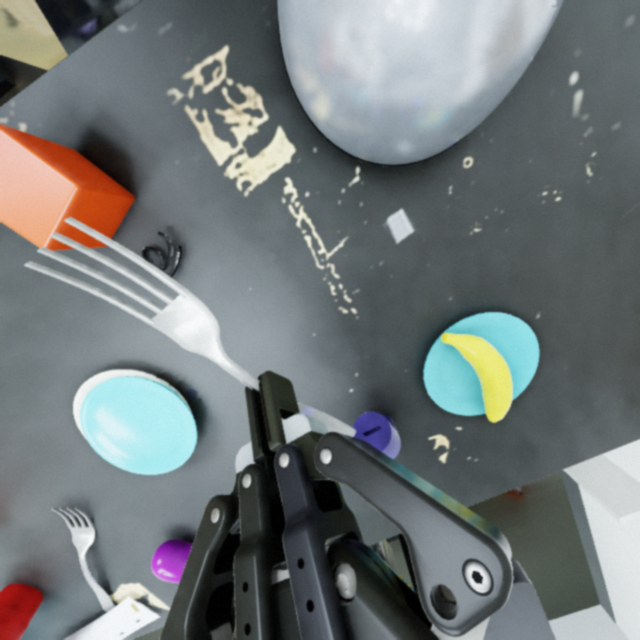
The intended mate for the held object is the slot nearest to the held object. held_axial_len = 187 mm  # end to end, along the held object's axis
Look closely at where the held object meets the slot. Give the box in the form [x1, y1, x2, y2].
[300, 380, 400, 480]
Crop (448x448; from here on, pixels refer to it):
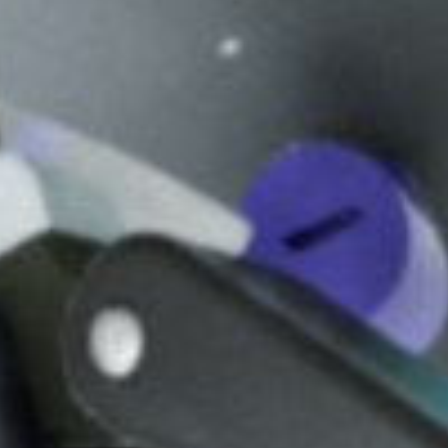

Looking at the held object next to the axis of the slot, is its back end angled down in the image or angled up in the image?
up

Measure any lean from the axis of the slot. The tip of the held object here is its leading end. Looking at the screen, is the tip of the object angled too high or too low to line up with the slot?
Too low

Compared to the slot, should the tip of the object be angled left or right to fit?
Left.

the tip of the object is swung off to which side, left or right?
right

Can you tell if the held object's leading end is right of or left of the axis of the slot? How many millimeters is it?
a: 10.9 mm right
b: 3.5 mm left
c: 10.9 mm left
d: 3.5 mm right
c

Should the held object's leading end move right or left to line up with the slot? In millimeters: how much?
right, 10.9 mm

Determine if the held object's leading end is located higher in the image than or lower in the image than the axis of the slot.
lower

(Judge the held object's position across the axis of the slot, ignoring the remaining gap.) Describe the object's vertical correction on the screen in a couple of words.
Move it up
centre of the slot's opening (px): [318, 232]
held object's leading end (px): [224, 256]
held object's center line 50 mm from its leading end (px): [40, 144]
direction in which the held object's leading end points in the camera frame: [0.57, 0.57, 0.59]
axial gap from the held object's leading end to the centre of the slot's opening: 19.4 mm
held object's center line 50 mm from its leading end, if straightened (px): [96, 166]
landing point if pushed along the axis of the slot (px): [261, 282]
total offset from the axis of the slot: 13.1 mm
